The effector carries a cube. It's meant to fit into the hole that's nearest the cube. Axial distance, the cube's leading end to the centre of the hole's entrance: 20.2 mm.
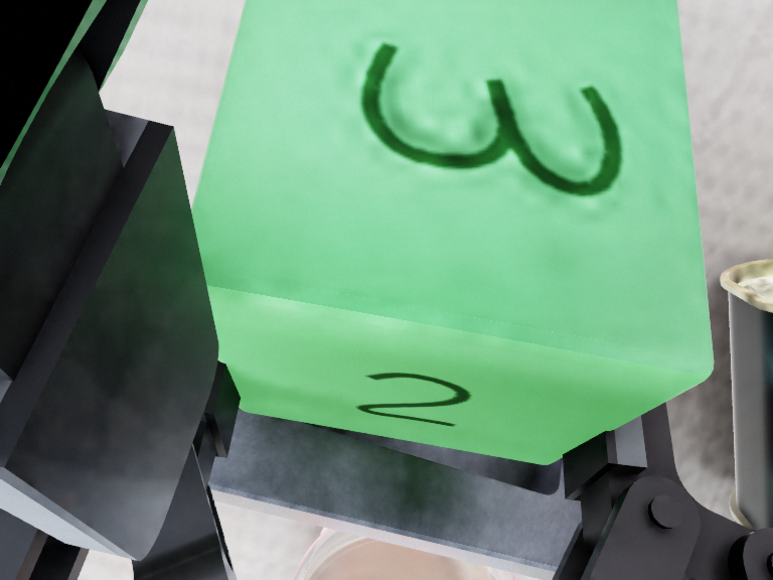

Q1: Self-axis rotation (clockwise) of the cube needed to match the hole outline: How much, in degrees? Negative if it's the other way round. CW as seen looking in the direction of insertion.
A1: 6

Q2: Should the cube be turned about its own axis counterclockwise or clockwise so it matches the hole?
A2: clockwise

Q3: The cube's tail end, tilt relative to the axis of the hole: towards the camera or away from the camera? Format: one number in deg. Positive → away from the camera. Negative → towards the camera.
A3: 1

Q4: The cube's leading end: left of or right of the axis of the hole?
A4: left

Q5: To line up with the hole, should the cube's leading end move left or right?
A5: right

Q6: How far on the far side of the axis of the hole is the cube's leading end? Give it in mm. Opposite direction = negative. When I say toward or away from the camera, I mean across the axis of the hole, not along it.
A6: -4.9

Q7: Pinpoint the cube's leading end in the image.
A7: (408, 291)

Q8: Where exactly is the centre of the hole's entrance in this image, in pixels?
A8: (439, 316)

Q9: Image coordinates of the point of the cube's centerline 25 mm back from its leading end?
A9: (423, 242)

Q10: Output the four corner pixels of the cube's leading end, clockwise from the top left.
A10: (287, 144), (553, 180), (553, 465), (231, 426)

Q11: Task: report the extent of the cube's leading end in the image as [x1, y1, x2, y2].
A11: [231, 144, 553, 465]

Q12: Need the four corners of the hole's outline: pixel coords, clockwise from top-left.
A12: (340, 167), (588, 224), (558, 495), (264, 425)

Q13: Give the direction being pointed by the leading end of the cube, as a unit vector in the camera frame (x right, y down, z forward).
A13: [-0.09, 0.40, 0.91]

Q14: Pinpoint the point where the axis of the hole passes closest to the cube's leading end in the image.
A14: (452, 287)

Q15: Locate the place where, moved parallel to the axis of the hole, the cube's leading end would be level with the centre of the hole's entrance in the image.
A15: (400, 320)

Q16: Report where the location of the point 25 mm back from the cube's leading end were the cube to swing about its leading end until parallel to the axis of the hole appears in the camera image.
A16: (422, 244)
